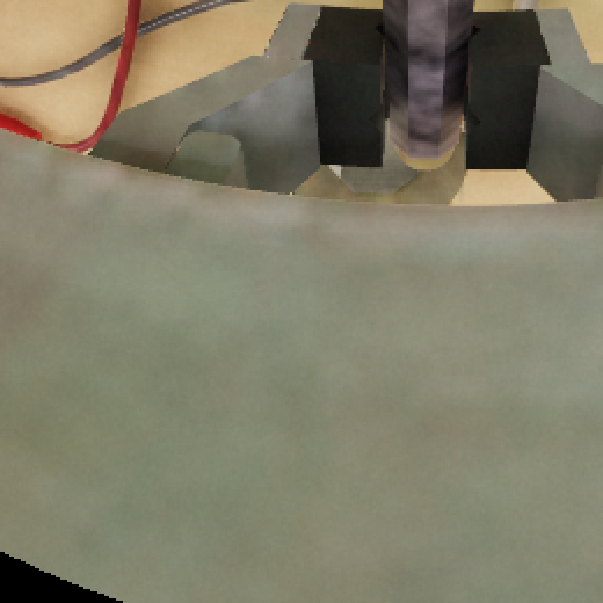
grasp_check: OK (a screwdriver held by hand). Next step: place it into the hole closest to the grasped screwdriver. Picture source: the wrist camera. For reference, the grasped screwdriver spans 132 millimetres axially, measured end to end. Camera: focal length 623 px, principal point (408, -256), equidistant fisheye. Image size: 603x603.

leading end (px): (424, 147)
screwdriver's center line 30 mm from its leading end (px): (427, 49)
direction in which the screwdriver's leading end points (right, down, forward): [0.01, 0.90, 0.43]
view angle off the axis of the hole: 24°
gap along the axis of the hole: 5 mm
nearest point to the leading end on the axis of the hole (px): (374, 143)
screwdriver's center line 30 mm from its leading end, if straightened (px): (426, 59)
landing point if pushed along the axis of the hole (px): (424, 157)

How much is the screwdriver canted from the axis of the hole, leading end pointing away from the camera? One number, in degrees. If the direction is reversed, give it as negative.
-3

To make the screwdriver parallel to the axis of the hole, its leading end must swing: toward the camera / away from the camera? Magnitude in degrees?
away, 3°

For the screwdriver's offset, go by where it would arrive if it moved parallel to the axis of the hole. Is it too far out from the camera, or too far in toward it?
Too far in toward the camera, 1 mm.

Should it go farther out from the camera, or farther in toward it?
Farther out from the camera, 1 mm.

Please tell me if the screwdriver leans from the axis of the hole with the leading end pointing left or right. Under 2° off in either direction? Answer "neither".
neither
